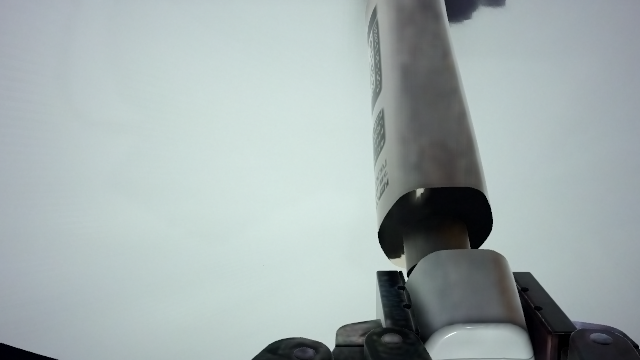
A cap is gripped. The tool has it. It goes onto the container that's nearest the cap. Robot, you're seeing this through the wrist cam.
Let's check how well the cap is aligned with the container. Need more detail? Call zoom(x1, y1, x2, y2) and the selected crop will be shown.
zoom(330, 180, 510, 360)
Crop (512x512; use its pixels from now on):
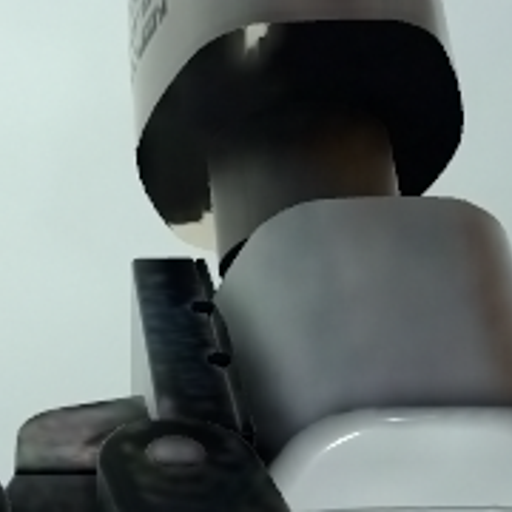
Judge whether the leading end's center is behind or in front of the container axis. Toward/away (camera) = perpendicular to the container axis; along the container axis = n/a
Behind
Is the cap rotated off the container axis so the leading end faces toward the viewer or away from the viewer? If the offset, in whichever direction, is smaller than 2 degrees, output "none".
Away
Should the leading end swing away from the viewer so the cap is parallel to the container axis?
No
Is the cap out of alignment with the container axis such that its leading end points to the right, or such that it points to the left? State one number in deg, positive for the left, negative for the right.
3
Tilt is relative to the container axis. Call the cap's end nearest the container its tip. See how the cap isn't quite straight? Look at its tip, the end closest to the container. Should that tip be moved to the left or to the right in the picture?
Right
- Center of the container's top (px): [314, 265]
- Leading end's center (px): [358, 365]
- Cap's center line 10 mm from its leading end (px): [377, 453]
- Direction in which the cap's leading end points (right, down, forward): [0.01, -0.62, 0.78]
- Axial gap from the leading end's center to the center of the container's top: 8 mm
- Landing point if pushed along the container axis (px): [346, 288]
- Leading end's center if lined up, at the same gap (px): [325, 343]
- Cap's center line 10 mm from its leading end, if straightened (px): [374, 468]
